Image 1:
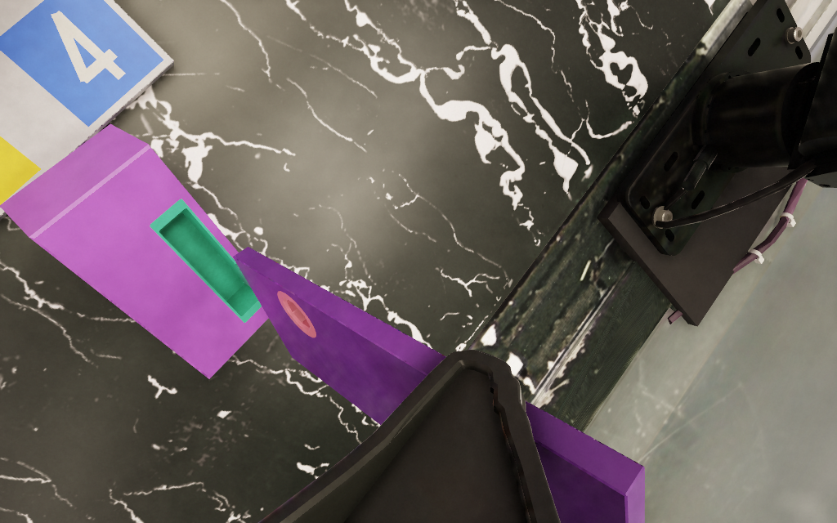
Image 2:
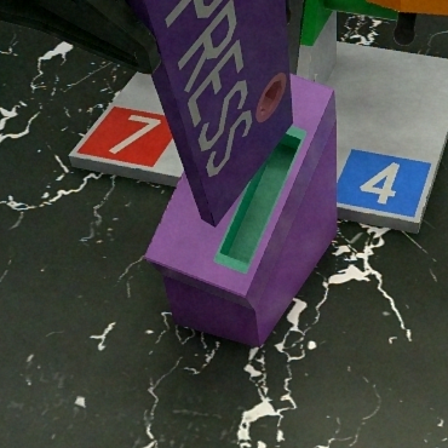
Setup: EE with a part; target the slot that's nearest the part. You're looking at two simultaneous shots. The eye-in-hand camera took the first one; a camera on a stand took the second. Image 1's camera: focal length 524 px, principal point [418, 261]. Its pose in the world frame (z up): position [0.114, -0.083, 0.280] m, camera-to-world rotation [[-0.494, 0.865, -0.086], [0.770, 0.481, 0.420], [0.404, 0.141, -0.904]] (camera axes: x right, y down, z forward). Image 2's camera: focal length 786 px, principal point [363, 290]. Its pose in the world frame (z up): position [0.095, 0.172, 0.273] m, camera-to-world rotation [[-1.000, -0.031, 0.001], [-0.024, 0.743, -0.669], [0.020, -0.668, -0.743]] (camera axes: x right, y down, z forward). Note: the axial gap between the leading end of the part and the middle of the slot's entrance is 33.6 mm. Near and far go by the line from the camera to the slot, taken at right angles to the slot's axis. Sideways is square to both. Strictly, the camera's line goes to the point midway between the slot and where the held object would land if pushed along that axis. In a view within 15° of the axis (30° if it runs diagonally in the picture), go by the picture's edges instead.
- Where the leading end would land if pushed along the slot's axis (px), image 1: [219, 269]
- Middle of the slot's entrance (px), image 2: [261, 195]
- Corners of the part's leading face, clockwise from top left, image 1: [232, 256], [247, 245], [304, 347], [292, 357]
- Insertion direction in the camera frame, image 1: [-0.74, -0.37, 0.56]
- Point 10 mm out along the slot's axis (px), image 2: [257, 186]
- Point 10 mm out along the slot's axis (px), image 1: [230, 277]
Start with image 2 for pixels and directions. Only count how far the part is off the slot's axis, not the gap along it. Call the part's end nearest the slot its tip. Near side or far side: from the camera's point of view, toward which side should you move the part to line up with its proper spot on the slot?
Far side
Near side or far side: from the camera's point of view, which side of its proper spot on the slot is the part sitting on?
Near side
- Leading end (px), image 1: [271, 305]
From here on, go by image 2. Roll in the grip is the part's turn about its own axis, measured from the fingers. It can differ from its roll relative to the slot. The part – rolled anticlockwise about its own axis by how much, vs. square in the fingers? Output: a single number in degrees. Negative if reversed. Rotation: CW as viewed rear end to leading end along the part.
-1
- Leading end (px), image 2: [248, 169]
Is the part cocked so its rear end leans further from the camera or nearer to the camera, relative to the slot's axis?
Further
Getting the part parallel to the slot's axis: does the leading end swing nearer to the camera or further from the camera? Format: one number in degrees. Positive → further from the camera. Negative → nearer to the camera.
6
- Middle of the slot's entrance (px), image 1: [216, 267]
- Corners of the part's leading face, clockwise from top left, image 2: [279, 114], [293, 122], [215, 228], [200, 219]
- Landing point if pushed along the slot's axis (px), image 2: [260, 199]
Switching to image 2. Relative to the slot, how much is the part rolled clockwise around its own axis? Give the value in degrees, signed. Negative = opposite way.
10
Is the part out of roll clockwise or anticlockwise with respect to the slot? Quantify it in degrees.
10° clockwise
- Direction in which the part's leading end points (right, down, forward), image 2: [-0.05, 0.33, 0.94]
